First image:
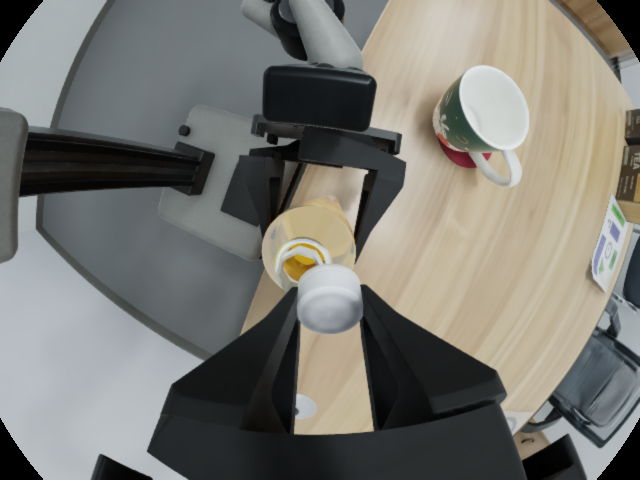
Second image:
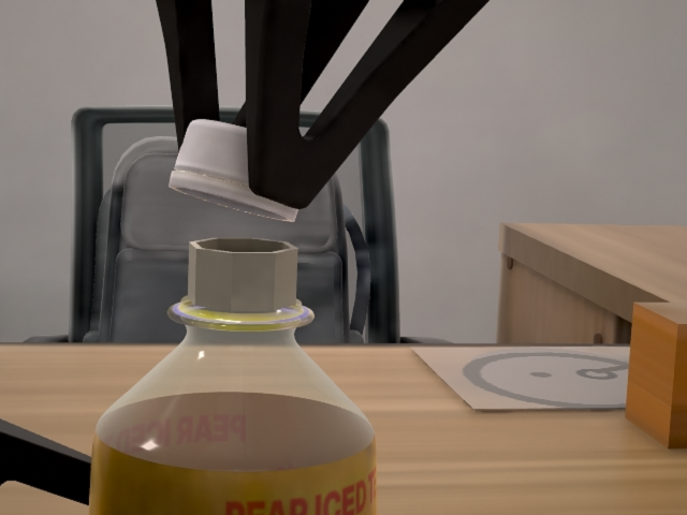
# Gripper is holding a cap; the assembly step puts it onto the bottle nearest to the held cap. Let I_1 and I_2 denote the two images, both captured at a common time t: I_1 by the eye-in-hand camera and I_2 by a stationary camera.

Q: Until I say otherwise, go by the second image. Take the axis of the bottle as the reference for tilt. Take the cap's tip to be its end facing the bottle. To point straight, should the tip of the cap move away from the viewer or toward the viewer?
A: away
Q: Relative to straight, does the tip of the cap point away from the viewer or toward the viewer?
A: toward
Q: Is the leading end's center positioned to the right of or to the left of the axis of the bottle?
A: left
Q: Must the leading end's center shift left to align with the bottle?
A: no
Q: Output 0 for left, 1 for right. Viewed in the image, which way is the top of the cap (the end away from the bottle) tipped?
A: 1
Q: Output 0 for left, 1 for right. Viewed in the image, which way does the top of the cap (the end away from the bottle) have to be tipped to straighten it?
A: 0
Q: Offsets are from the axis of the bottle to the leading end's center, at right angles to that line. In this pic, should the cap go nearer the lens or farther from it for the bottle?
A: Nearer
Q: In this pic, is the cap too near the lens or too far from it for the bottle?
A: Too far
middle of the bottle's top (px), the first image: [299, 274]
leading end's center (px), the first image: [329, 290]
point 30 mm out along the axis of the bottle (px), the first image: [289, 299]
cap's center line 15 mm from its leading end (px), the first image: [330, 312]
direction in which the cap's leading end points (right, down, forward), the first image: [0.00, -0.48, 0.88]
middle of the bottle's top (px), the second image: [243, 245]
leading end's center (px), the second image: [231, 203]
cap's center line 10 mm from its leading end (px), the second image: [243, 161]
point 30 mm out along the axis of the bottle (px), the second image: [247, 107]
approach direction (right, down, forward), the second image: [-0.04, 0.99, 0.15]
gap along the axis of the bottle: 7.2 mm
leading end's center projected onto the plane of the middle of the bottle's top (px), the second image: [230, 234]
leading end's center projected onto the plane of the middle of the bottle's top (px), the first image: [329, 284]
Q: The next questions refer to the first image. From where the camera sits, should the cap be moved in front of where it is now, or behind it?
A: in front
